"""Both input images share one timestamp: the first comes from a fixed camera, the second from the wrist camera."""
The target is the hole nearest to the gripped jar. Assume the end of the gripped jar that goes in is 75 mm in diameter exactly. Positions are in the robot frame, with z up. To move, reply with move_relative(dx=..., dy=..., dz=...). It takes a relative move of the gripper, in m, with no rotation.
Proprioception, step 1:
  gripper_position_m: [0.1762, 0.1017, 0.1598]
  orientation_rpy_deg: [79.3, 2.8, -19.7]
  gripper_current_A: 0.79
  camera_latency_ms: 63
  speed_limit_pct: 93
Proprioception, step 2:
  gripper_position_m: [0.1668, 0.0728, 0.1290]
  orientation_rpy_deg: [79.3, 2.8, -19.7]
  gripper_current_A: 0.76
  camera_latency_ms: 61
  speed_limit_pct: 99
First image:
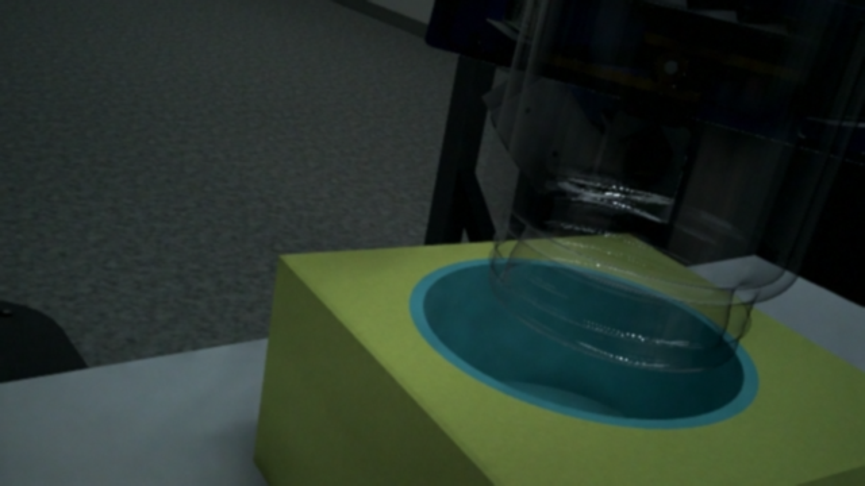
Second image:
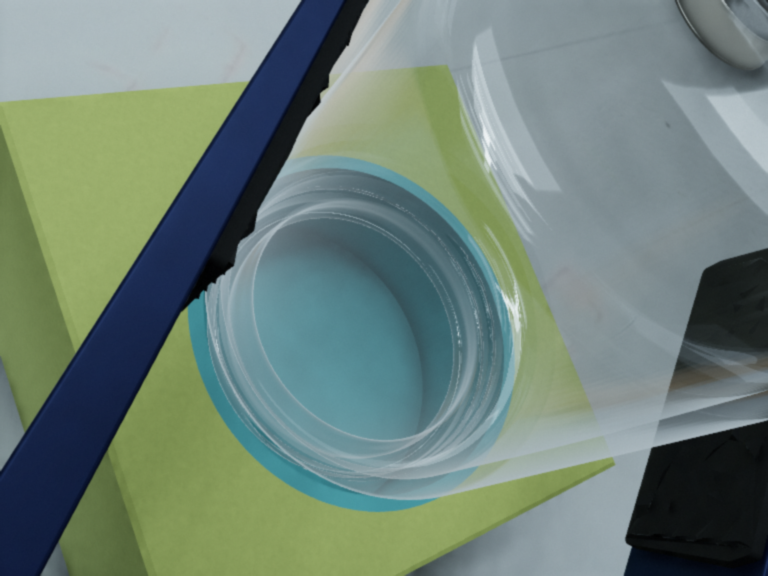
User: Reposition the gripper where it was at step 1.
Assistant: move_relative(dx=0.0094, dy=0.0289, dz=0.0308)
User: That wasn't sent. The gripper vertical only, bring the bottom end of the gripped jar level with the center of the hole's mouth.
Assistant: move_relative(dx=0.0000, dy=0.0000, dz=-0.0033)
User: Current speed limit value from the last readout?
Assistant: 99%
